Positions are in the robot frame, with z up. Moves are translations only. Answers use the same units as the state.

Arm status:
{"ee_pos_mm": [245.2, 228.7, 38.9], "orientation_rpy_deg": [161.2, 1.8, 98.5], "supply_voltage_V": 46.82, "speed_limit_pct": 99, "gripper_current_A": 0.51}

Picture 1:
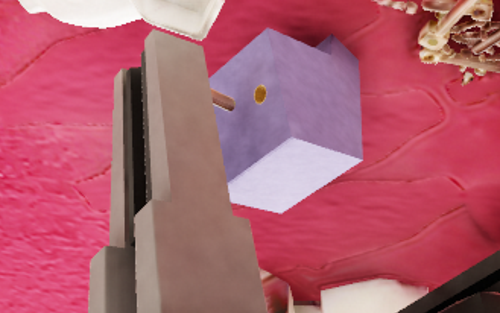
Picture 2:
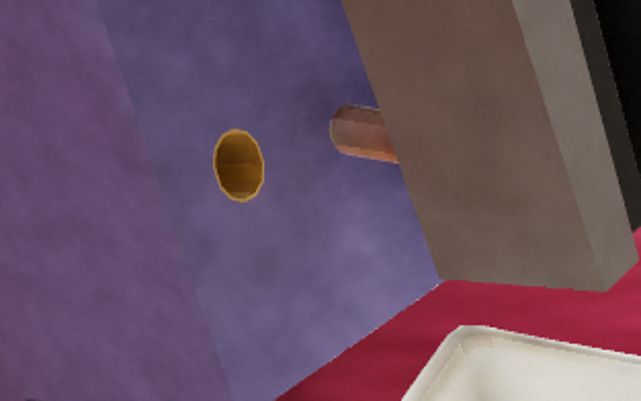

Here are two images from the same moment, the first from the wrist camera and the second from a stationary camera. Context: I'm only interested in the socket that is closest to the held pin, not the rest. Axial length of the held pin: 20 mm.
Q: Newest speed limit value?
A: 99%
